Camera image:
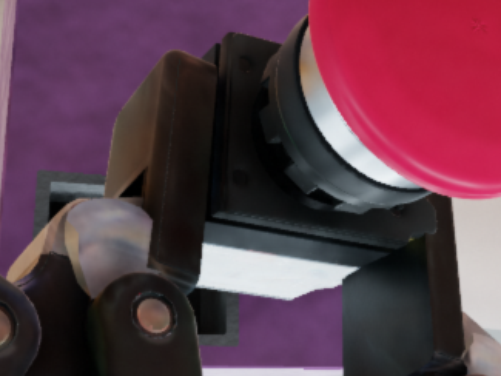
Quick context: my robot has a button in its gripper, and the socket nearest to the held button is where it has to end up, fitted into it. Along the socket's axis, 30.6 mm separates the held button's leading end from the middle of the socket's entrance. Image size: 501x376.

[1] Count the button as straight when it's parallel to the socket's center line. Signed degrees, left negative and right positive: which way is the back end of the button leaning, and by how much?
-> +4°
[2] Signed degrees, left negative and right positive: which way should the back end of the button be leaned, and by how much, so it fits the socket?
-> -4°
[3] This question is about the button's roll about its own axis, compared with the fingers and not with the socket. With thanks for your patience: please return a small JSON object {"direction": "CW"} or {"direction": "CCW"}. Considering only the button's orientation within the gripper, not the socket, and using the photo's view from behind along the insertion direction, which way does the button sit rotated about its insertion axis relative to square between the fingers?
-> {"direction": "CCW"}
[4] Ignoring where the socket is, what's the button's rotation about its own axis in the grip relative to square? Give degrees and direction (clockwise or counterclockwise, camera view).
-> 8° counterclockwise
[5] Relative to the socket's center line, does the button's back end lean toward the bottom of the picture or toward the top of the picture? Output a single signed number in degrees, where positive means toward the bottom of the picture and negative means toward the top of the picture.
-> -4
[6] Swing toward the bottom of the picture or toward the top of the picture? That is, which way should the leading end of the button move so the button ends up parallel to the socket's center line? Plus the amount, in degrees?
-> up, 4 degrees
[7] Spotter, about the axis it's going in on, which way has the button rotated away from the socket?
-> Clockwise
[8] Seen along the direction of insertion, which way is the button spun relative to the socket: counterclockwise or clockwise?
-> It's spun clockwise.
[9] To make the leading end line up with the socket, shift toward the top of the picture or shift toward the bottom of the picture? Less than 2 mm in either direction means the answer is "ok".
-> down
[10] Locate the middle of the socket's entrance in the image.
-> [139, 259]
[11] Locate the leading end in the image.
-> [211, 212]
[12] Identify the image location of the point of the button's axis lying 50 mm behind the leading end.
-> [351, 115]
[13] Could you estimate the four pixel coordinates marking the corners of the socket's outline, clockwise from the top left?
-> [50, 181], [226, 195], [226, 335], [41, 331]
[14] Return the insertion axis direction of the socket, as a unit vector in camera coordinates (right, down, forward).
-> [-0.41, 0.34, 0.85]
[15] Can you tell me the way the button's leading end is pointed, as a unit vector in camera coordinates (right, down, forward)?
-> [-0.48, 0.38, 0.79]
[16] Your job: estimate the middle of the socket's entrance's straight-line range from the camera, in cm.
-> 21.0 cm
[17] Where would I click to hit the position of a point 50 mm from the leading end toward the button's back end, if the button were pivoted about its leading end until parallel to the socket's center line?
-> [328, 133]
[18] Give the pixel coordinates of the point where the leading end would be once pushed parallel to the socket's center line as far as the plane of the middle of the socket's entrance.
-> [162, 244]
